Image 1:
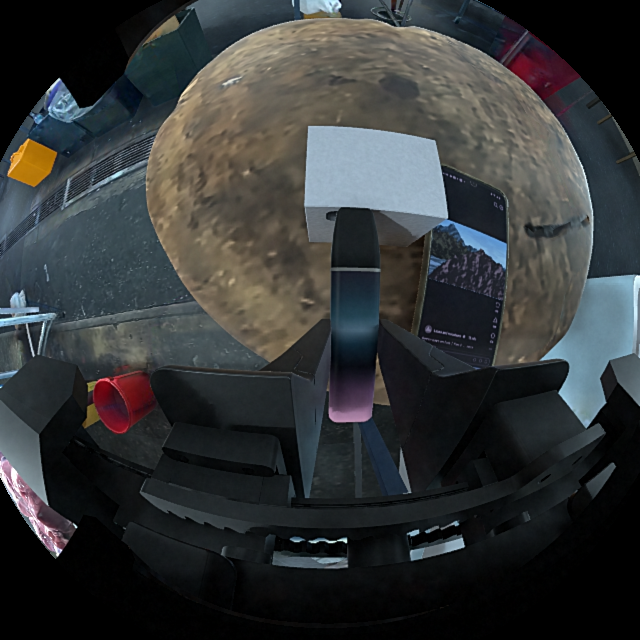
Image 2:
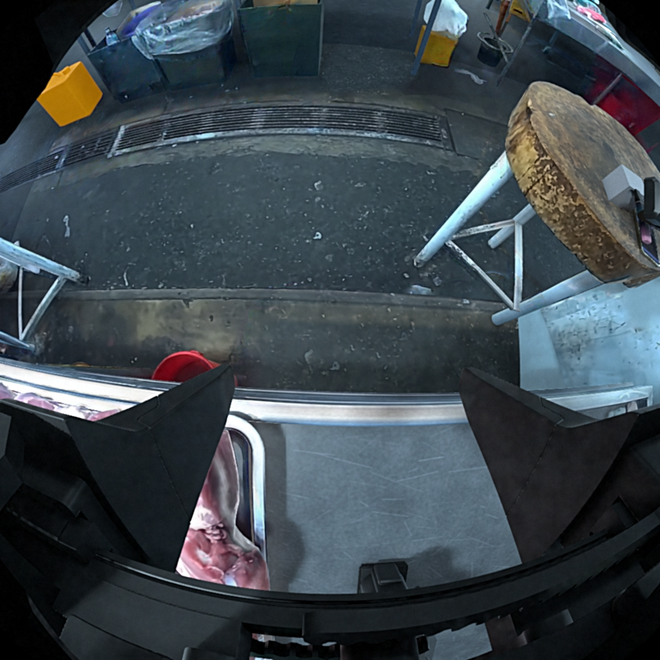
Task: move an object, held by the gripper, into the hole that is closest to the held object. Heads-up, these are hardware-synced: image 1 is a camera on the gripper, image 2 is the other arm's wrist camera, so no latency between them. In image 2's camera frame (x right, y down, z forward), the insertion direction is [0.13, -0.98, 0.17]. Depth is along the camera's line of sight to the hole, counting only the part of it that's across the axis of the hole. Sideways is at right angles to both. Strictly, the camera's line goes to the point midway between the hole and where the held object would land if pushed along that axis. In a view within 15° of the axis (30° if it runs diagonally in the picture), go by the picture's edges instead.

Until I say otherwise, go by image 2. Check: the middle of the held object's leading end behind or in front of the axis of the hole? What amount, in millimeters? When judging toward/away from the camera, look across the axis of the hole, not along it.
4.1 mm in front

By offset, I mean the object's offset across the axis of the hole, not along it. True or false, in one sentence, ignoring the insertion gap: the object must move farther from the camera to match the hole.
True, it must move farther from the camera.
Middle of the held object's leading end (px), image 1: (354, 208)
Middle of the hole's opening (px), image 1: (348, 216)

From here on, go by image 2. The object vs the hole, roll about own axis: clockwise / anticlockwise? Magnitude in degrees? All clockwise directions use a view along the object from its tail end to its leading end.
0 degrees
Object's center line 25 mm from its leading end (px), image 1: (355, 264)
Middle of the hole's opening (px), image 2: (631, 192)

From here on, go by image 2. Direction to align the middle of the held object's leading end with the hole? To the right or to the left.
Left

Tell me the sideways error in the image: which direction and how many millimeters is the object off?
Right, 11.7 mm
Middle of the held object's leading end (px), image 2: (636, 190)
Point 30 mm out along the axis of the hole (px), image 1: (348, 277)
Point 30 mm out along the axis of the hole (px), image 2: (636, 206)
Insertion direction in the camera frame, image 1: [0.02, -1.00, -0.04]

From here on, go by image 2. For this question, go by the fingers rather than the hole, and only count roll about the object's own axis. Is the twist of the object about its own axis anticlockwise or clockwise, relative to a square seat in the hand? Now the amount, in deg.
1 degree clockwise
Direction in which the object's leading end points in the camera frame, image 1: [0.00, -0.99, -0.17]
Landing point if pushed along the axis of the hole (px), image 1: (354, 207)
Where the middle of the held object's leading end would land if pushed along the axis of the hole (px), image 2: (636, 189)
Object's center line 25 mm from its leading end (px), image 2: (639, 202)

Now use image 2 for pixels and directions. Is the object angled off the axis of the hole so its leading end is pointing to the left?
No

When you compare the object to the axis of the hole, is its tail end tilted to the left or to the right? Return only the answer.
Left

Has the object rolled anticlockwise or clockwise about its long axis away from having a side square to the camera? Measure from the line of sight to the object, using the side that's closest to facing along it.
Anticlockwise

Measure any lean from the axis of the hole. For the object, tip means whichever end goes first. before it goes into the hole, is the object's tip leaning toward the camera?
yes
